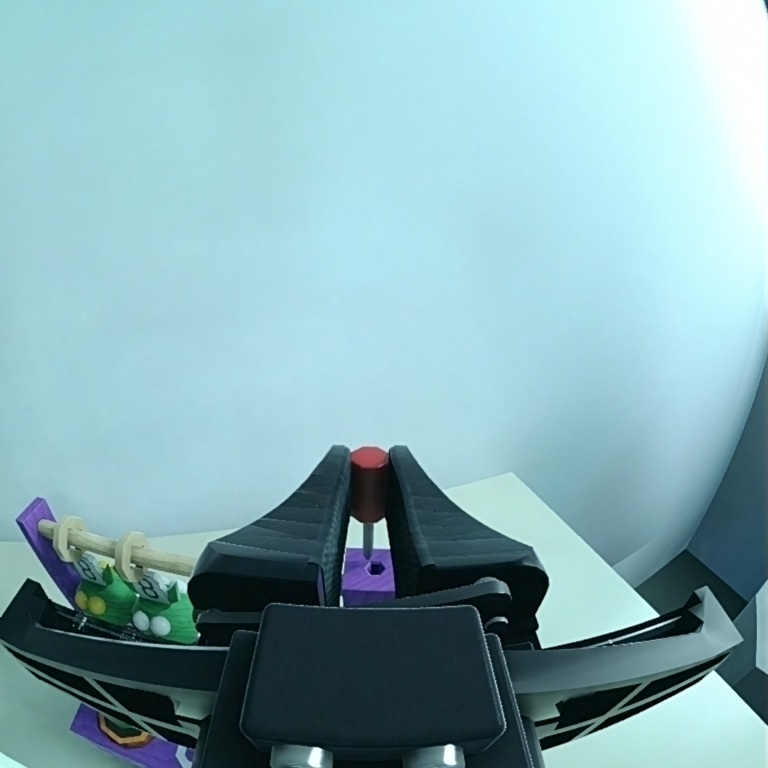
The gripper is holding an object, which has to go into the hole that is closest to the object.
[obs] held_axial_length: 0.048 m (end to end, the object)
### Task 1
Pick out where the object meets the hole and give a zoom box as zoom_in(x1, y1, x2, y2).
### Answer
zoom_in(320, 510, 420, 610)
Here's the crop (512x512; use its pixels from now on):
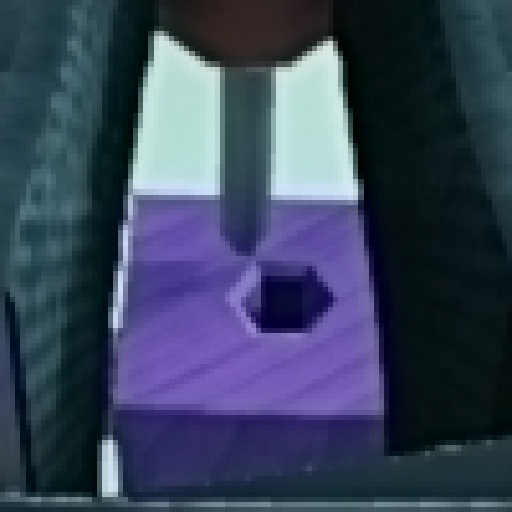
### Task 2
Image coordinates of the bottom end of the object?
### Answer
(244, 247)
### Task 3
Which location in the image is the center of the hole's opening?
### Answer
(280, 298)
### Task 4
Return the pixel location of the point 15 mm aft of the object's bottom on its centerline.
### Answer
(247, 108)
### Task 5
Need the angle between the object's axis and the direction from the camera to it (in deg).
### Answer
41.9
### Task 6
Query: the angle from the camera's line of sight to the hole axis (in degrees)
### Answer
39.5
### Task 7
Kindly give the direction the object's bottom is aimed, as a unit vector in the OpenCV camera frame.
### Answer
[-0.04, 0.93, 0.37]
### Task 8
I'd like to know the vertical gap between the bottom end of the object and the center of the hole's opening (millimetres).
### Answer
2.7
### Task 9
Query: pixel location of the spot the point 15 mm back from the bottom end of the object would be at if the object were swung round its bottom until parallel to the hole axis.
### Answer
(243, 110)
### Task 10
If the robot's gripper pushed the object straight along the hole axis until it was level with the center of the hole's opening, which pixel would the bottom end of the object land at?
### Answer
(244, 270)
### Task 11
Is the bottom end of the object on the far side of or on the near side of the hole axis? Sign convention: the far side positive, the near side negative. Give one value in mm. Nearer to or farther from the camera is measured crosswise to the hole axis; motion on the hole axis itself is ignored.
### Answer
2.9
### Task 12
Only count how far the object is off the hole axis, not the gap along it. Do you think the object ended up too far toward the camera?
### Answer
No
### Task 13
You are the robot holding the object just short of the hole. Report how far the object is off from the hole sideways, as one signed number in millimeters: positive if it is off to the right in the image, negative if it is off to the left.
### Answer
-2.7 mm
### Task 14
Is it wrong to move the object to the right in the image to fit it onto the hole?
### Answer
No
